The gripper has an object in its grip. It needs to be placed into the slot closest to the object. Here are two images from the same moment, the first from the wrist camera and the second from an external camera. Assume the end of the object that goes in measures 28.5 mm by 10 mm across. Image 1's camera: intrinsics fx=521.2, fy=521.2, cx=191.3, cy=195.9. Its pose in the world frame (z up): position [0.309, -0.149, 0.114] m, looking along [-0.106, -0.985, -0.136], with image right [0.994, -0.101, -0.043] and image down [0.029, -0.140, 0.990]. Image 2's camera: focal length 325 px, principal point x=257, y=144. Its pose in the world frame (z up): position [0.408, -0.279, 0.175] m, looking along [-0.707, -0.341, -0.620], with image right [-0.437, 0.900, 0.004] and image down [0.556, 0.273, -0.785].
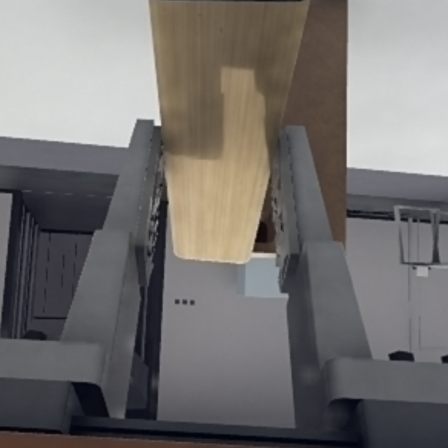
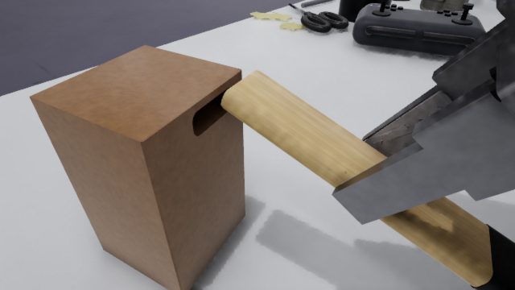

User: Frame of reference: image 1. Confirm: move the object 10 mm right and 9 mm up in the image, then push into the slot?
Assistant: No. Tilt the object's tail end 21 deg down in the image, pivoting on its leading end. Roll it 2 deg counterclockwise, as seen from its tail end. Then make that move, and push it straight in.
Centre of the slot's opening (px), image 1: x=237, y=226
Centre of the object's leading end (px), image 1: x=212, y=250
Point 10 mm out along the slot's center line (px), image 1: x=238, y=224
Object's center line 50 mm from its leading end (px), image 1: x=216, y=180
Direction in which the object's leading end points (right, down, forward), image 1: [0.01, 0.49, 0.87]
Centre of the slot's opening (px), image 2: x=214, y=110
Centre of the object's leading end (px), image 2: x=238, y=86
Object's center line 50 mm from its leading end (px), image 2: x=334, y=152
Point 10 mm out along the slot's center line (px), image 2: x=233, y=116
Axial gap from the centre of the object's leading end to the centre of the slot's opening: 7 mm
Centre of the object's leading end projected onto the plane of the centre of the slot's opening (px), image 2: x=224, y=82
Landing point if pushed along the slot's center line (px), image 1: x=212, y=250
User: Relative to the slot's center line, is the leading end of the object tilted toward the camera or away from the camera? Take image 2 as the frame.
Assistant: Toward
